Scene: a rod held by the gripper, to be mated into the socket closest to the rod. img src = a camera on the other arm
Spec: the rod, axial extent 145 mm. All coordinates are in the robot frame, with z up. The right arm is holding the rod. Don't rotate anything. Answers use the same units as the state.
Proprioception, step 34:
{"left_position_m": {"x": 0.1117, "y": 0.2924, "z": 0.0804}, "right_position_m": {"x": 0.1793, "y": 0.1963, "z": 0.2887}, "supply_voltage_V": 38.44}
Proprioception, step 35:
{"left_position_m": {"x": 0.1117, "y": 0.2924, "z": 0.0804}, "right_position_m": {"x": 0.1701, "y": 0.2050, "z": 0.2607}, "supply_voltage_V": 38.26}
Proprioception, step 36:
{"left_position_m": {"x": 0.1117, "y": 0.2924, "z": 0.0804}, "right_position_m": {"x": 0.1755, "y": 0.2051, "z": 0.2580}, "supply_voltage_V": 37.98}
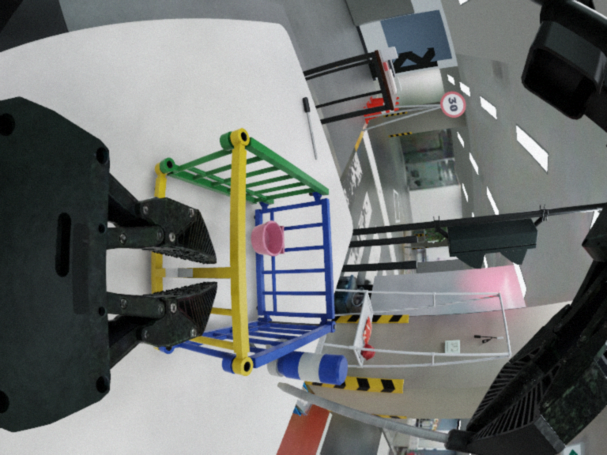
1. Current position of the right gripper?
{"x": 0.1755, "y": 0.2051, "z": 0.2580}

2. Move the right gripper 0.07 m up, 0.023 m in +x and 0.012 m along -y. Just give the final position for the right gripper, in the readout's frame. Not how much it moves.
{"x": 0.1985, "y": 0.1931, "z": 0.3280}

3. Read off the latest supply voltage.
37.98 V
